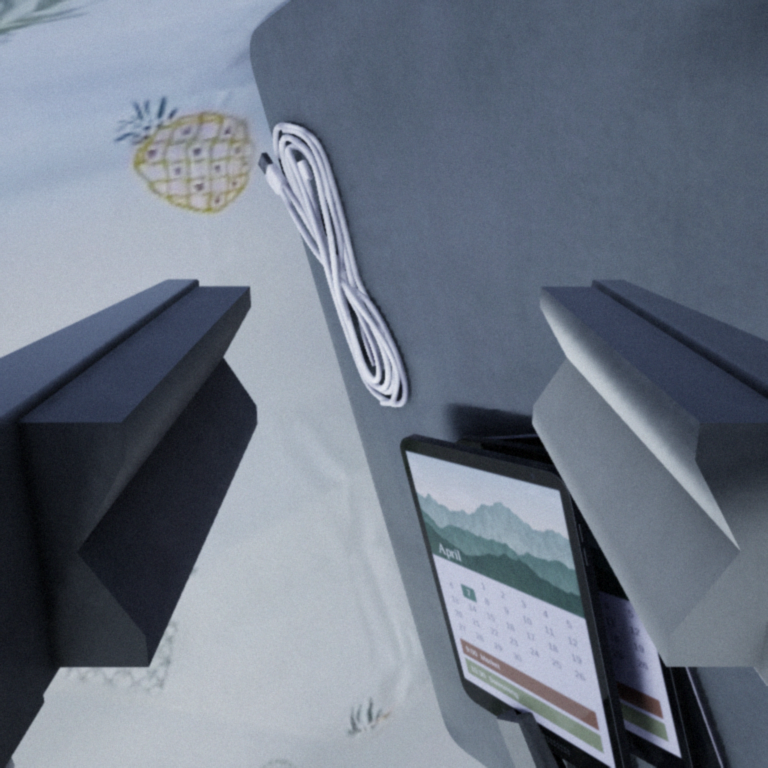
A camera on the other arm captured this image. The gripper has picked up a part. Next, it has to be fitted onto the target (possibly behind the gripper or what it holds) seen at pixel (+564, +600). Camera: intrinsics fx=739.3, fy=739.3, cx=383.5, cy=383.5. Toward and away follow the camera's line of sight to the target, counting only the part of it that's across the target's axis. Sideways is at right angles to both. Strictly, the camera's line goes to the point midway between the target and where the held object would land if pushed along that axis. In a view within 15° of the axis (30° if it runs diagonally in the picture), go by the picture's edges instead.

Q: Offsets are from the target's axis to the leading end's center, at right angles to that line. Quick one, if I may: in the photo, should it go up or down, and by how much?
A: Down, 16.5 mm

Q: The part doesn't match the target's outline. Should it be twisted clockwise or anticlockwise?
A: anticlockwise

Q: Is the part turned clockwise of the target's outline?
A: Yes.

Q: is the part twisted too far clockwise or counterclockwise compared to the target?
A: clockwise
